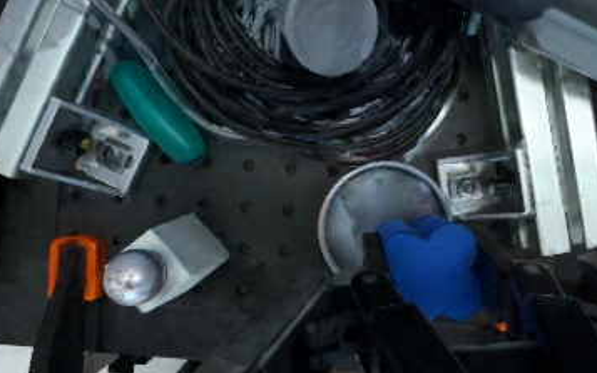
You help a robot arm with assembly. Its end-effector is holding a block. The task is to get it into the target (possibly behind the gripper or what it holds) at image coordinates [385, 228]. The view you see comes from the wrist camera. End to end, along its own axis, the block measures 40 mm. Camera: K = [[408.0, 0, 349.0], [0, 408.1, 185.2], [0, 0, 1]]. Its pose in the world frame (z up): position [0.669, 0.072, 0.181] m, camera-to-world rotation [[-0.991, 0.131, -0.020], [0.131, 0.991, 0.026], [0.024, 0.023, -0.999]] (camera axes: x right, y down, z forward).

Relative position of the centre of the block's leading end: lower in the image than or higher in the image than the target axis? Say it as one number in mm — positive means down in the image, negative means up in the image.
+12
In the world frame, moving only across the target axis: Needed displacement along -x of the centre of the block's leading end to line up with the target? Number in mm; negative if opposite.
-11
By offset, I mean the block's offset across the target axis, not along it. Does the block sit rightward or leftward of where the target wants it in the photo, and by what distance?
Rightward, 13 mm
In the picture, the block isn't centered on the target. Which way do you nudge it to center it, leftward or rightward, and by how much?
Leftward, 13 mm
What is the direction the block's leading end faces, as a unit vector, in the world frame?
[-0.01, 0.02, -1.00]
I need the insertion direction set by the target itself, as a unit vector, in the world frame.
[0.00, 0.00, -1.00]
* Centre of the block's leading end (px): (413, 256)
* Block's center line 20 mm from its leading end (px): (422, 265)
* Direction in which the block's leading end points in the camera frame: [-0.02, -0.01, 1.00]
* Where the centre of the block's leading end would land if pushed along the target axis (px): (412, 254)
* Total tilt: 1°
